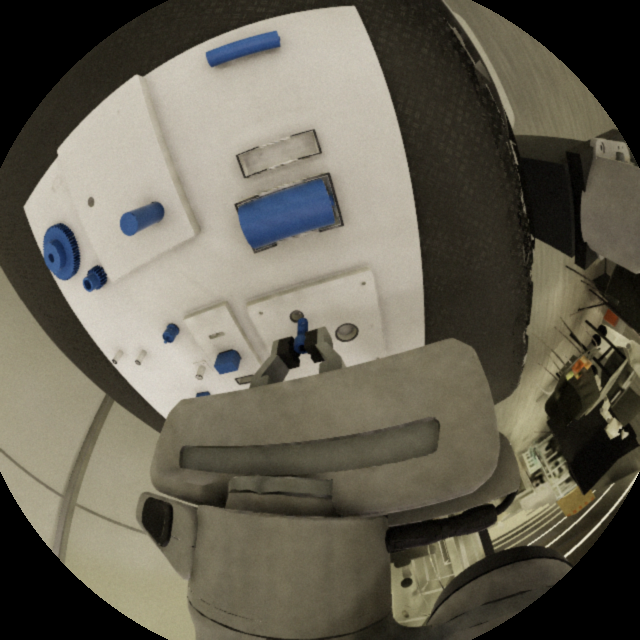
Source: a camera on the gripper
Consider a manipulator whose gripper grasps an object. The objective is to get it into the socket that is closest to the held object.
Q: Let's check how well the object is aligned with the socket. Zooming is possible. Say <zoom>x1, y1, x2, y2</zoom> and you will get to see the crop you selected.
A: <zoom>270, 260, 370, 360</zoom>
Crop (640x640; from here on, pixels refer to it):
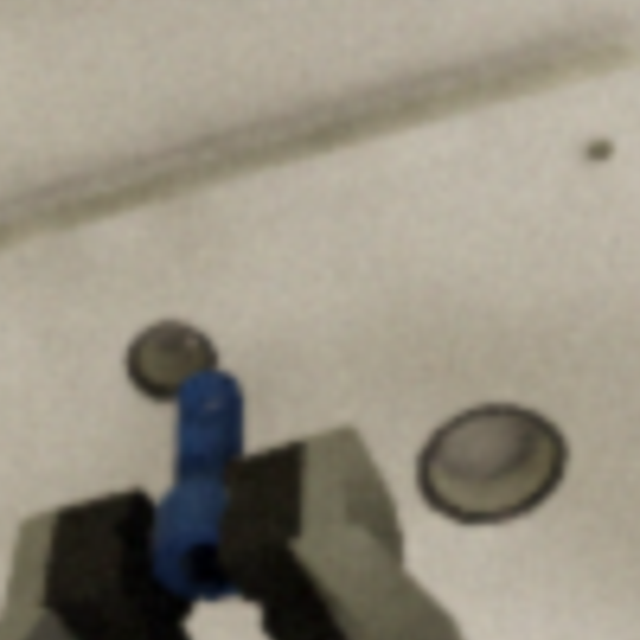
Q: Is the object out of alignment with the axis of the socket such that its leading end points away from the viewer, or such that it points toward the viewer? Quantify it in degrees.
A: 8° toward
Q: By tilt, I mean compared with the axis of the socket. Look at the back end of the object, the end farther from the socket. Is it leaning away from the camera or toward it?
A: Away
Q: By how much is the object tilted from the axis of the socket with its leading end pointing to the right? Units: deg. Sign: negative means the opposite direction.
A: +2
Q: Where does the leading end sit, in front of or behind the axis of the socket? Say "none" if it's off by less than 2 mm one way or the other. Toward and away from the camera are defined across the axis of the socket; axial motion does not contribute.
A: In front
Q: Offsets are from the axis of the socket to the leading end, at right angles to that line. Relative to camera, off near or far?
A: Near
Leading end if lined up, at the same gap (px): (171, 435)
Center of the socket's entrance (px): (171, 362)
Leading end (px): (209, 393)
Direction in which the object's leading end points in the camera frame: [-0.05, -0.68, 0.73]
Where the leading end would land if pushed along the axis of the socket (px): (207, 322)
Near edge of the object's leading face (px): (209, 369)
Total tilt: 8°
